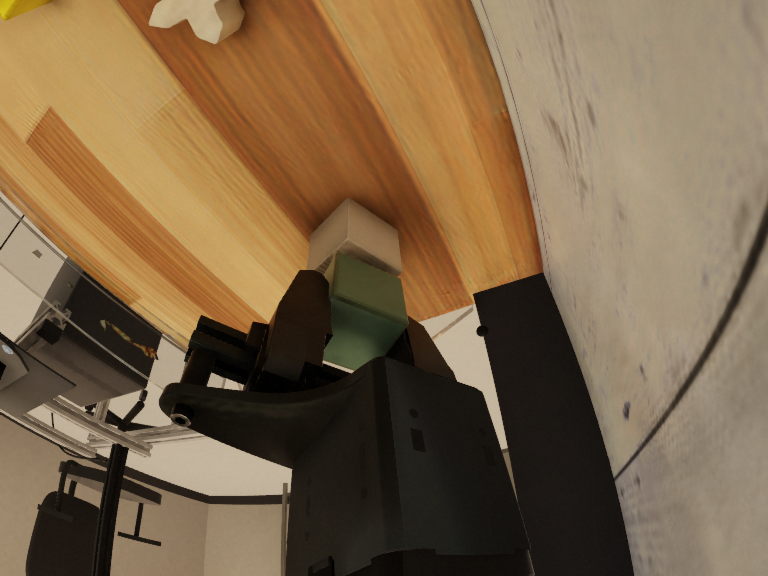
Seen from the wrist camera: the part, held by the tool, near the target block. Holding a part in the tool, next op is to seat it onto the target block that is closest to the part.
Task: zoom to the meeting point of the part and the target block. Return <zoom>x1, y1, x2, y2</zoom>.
<zoom>270, 200, 480, 410</zoom>
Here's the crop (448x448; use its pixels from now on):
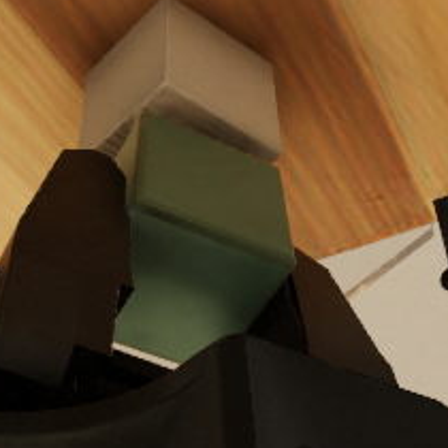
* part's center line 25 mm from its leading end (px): (177, 283)

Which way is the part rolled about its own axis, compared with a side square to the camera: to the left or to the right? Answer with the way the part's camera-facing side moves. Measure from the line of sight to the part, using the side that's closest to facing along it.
right
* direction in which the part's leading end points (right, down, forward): [-0.06, -0.57, 0.82]

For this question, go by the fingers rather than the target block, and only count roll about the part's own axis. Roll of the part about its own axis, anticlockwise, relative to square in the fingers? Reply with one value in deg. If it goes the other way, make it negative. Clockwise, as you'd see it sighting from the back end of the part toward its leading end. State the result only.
1.8

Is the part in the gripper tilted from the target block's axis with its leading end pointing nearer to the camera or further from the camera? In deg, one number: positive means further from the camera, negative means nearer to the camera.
13.9
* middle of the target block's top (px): (178, 162)
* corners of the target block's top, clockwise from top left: (72, 168), (164, 82), (285, 157), (189, 229)
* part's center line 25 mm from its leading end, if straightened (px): (178, 306)
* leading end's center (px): (178, 196)
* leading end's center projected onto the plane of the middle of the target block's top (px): (178, 164)

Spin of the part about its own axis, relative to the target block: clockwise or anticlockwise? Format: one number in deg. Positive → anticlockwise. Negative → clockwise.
13.2

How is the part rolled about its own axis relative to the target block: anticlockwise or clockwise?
anticlockwise

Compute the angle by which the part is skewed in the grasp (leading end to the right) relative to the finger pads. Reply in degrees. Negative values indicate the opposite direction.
0.1
